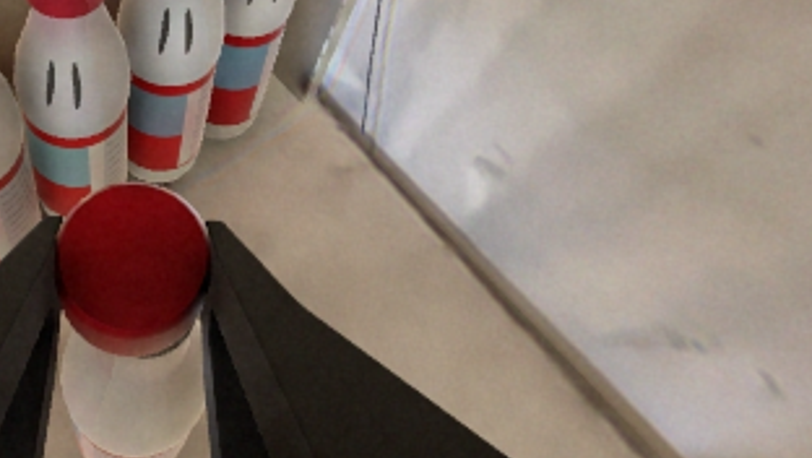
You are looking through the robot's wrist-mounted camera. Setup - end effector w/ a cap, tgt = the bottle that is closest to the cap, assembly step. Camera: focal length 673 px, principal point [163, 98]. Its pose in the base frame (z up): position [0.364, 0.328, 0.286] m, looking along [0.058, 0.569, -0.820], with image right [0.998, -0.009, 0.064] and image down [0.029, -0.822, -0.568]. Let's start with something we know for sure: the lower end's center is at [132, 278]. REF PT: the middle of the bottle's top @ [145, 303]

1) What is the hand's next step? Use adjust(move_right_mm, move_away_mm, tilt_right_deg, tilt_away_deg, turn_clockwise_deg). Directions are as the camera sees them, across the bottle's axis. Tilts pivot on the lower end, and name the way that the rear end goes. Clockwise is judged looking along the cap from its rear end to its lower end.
adjust(2.8, 4.0, 0, 5, 0)
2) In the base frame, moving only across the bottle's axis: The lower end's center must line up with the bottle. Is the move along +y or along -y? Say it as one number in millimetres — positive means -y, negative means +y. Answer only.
-3.7
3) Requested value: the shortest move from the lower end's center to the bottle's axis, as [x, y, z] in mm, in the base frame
[3.2, 3.7, 0.0]
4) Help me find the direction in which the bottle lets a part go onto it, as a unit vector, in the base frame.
[0.00, 0.00, -1.00]
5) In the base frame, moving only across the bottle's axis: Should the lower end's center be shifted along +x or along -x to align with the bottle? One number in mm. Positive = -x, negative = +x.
-3.2
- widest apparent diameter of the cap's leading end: 150 px
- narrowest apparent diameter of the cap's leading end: 148 px
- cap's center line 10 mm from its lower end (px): [133, 261]
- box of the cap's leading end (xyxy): [57, 207, 206, 357]
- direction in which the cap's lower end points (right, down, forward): [-0.05, 0.49, 0.87]
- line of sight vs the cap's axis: 15°
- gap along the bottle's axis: 24.9 mm
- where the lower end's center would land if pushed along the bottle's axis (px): [129, 322]
